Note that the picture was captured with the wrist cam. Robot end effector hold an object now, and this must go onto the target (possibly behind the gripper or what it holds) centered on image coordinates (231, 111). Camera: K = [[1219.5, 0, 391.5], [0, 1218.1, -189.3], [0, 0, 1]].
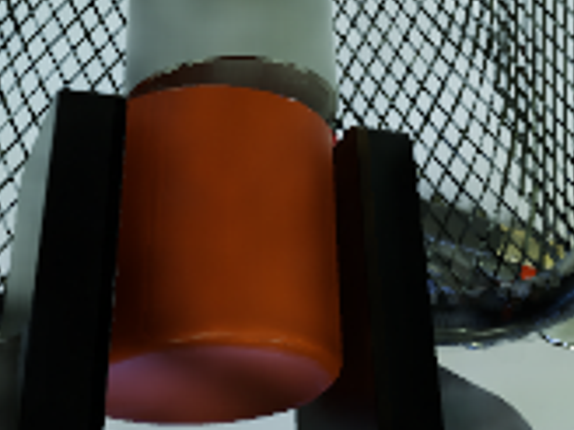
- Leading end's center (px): (208,146)
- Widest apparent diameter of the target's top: 217 px
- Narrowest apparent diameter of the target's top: 104 px
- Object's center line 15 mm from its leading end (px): (205,282)
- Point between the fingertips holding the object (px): (213,149)
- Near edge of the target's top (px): (232,55)
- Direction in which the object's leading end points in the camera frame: [-0.08, -0.74, 0.66]
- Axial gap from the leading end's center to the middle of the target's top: 3.1 mm
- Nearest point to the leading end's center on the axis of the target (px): (231,137)
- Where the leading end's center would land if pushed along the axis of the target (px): (208,120)
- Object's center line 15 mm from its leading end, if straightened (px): (207,281)

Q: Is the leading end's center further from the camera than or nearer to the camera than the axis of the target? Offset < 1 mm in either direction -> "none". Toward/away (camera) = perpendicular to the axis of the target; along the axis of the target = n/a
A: Further

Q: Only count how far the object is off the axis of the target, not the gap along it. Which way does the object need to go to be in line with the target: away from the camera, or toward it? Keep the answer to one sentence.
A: It needs to go toward the camera.

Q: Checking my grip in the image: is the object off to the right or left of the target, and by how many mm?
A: Left, 2.5 mm
